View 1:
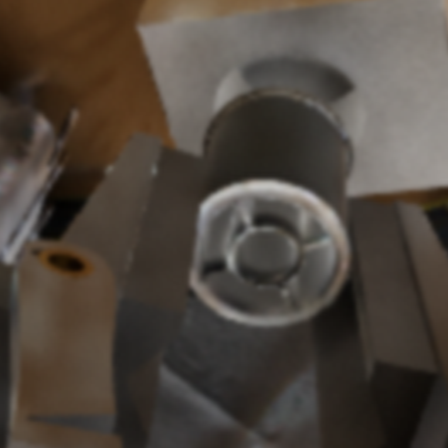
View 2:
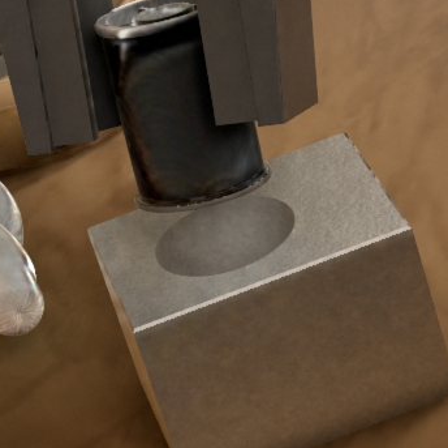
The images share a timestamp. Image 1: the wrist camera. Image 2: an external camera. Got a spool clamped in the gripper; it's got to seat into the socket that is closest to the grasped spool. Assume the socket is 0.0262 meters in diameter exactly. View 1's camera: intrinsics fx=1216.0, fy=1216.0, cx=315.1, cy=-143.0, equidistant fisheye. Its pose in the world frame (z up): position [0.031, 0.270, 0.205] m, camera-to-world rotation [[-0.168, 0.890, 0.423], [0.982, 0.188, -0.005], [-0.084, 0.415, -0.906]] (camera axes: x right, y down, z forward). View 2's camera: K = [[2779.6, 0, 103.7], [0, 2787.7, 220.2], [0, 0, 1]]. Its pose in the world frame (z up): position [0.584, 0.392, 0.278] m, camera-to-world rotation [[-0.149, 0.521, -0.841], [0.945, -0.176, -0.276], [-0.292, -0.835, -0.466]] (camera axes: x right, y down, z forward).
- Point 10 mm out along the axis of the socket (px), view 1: [283, 149]
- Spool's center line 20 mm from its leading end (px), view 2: [178, 81]
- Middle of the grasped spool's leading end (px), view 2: [203, 187]
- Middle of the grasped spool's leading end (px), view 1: [277, 154]
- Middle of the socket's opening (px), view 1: [289, 114]
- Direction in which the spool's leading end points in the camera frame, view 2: [0.23, 0.93, 0.28]
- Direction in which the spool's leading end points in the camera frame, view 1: [0.02, -0.22, 0.98]
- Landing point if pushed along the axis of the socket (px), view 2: [220, 238]
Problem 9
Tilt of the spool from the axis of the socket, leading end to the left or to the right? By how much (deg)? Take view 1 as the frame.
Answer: 1 degree left
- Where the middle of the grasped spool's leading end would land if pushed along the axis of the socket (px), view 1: [284, 116]
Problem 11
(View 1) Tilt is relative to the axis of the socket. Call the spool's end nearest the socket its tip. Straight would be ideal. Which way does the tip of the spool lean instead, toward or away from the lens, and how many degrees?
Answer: Away from the lens, 12°
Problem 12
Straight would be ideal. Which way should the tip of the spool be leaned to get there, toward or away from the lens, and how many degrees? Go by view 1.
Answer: Toward the lens, 12°
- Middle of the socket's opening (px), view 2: [224, 235]
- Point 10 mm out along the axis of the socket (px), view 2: [209, 188]
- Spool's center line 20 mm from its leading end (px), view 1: [270, 213]
